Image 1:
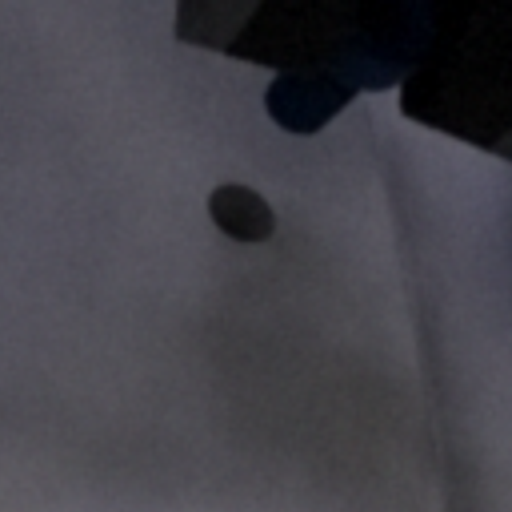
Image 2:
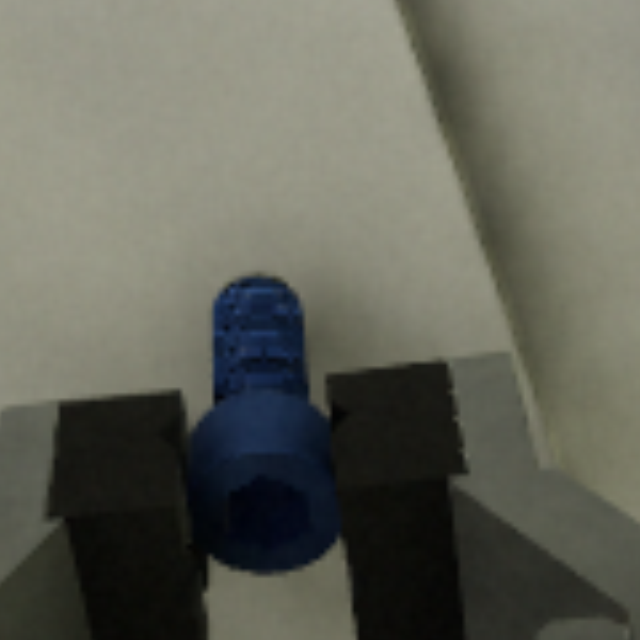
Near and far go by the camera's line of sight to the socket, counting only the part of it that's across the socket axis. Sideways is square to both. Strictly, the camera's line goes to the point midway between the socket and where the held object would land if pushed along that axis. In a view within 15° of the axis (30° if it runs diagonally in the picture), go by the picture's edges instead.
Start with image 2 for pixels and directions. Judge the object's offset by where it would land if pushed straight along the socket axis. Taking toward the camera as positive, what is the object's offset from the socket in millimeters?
7.0 mm

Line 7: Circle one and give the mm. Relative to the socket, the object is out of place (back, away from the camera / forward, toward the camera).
Forward, toward the camera, 7.0 mm

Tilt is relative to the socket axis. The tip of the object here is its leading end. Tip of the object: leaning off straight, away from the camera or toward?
Toward

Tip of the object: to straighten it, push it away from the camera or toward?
Away

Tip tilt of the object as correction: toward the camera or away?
As correction, the tip should be tilted 13.7° away from the camera.
